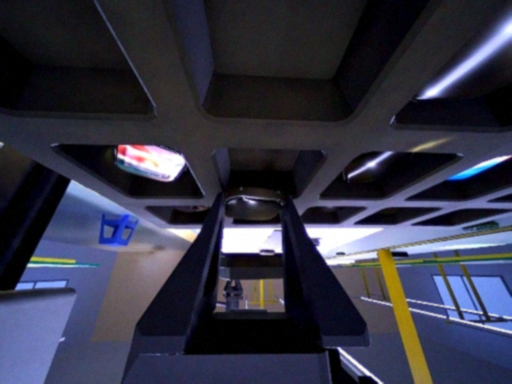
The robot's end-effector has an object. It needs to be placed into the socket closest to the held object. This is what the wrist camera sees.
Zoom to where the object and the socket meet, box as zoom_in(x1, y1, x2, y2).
zoom_in(160, 80, 390, 310)
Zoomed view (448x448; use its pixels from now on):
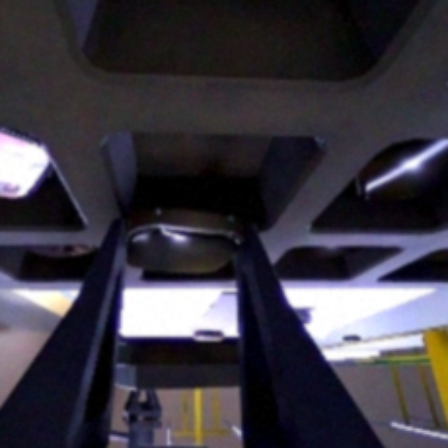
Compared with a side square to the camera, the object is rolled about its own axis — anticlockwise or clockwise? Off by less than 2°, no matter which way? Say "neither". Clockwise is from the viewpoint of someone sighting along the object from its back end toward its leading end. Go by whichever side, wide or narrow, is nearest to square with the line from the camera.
clockwise
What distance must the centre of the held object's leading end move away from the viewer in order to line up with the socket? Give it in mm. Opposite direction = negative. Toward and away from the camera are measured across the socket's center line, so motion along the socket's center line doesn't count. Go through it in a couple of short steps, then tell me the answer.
Leading end at (180, 227), socket at (205, 196)
Gap along the axis ≈ 2.8 mm
Pushed straight in, it lands at (180, 221)
Its miss has a component of 24.1 px away from the viewer
Scale that way ≈ 1.2 px/mm
Offset = 24.1 / 1.2 = 20.1 mm
Final answer: -20.1
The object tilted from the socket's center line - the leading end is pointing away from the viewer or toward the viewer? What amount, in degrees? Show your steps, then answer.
If it were straight, the object would be seen about 67° from end-on
It's seen about 68° from end-on
Its back end leans 68 - 67 = 1° away from the viewer, so its leading end points toward the viewer
Final answer: toward, 1°
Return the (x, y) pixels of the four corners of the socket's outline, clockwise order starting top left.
(97, 131), (336, 138), (267, 233), (125, 231)
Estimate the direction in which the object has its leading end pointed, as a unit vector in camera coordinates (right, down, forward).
[0.02, -0.91, 0.41]
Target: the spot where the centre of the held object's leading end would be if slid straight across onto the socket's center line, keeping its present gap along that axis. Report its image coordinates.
(206, 203)
